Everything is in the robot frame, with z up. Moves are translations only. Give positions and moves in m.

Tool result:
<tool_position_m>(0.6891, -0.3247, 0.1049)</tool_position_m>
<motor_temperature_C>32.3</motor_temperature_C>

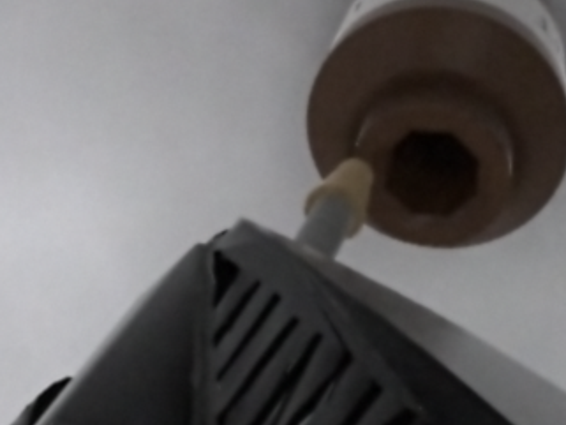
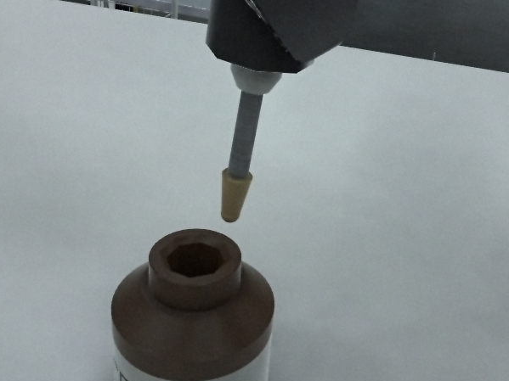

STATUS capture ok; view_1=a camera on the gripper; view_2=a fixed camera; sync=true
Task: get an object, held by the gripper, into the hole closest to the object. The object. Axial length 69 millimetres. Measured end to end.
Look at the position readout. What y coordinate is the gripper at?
-0.3247

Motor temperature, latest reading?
32.3 C
